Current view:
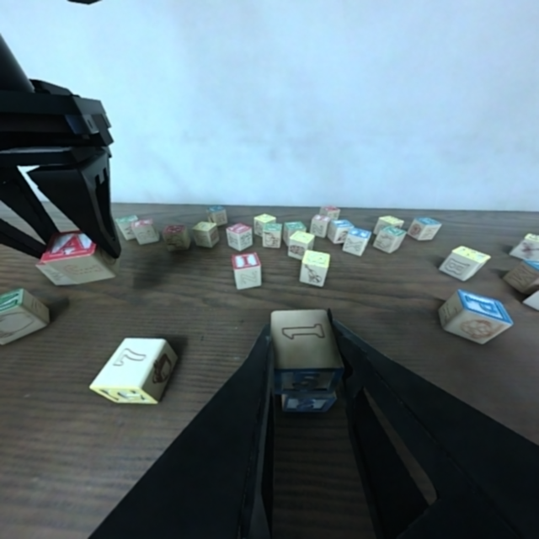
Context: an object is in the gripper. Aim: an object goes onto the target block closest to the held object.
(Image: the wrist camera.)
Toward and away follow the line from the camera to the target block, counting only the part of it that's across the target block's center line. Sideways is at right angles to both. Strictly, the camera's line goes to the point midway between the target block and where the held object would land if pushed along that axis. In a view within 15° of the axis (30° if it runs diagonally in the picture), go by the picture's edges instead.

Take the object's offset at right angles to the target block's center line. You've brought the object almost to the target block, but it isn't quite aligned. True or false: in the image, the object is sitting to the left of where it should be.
True

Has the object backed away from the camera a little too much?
No

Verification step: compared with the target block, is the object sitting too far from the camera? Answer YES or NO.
NO

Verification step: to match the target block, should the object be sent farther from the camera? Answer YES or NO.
YES

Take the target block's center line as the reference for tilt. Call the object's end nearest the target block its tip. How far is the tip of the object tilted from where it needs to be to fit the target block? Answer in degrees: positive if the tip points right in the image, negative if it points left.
+4°

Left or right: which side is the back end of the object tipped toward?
Left

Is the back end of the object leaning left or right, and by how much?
Left, 4°
